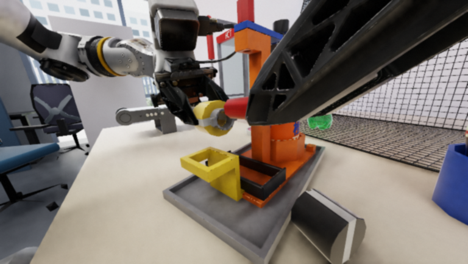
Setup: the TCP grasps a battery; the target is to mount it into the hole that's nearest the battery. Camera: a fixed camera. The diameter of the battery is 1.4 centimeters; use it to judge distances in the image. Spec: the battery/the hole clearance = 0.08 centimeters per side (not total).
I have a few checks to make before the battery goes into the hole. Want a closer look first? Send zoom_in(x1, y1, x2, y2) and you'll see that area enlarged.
zoom_in(180, 60, 280, 160)
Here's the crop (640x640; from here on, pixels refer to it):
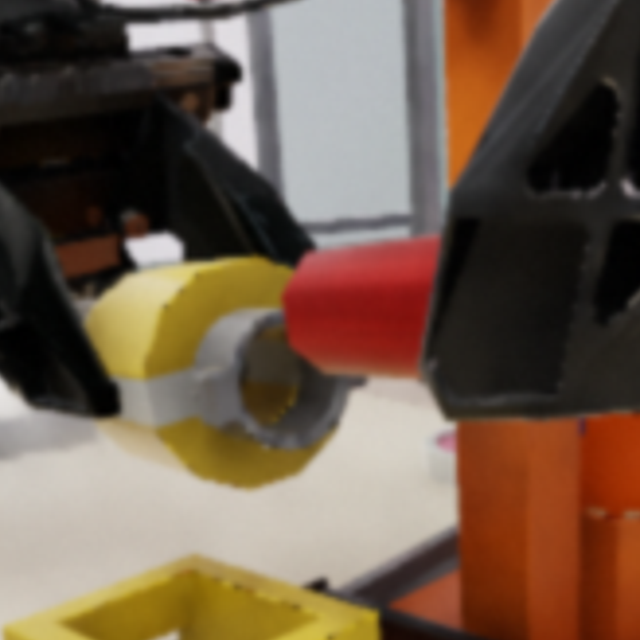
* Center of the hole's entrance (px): (293, 379)
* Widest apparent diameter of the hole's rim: 120 px
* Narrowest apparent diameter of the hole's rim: 103 px
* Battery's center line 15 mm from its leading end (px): (408, 307)
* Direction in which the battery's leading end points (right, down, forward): [-0.55, -0.11, 0.83]
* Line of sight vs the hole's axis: 29 degrees
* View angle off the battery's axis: 32 degrees
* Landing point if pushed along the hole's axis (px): (250, 310)
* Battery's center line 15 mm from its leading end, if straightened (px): (406, 309)
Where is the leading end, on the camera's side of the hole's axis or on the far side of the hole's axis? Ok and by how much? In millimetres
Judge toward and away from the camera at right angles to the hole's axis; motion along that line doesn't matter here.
Camera's side, 7 mm
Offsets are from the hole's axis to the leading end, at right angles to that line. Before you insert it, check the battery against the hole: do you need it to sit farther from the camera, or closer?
Farther
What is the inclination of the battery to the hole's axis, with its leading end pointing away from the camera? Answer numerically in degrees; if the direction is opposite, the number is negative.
-1
